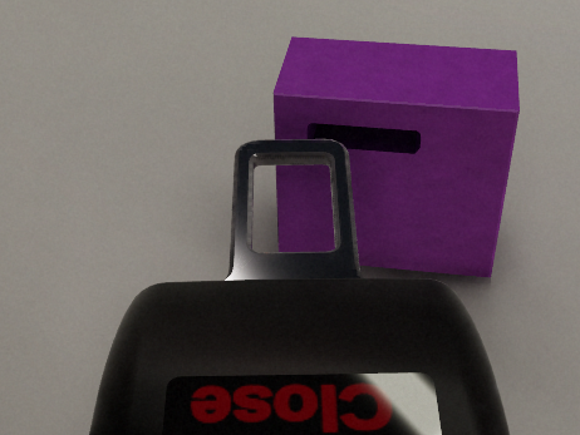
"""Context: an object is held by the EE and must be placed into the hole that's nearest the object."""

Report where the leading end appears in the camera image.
(291, 143)
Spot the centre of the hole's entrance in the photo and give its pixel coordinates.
(363, 138)
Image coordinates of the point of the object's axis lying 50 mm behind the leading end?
(296, 370)
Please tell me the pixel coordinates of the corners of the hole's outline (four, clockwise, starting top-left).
(306, 122), (421, 131), (419, 154), (307, 145)
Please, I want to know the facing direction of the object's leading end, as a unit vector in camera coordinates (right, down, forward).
[-0.01, -0.70, 0.71]
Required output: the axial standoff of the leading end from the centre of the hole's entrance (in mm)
18.4 mm
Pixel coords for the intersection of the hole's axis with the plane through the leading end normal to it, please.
(353, 195)
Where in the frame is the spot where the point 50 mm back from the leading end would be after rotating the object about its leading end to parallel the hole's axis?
(233, 351)
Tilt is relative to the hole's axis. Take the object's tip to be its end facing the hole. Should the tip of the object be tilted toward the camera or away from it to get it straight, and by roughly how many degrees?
Away from the camera, 2°
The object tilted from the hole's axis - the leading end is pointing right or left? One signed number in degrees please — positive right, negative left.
-10
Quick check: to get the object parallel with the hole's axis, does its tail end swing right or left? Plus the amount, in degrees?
left, 10°
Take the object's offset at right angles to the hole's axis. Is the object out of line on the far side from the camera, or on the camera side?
On the camera side, 8.1 mm.
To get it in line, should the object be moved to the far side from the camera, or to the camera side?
To the far side from the camera, 8.1 mm.
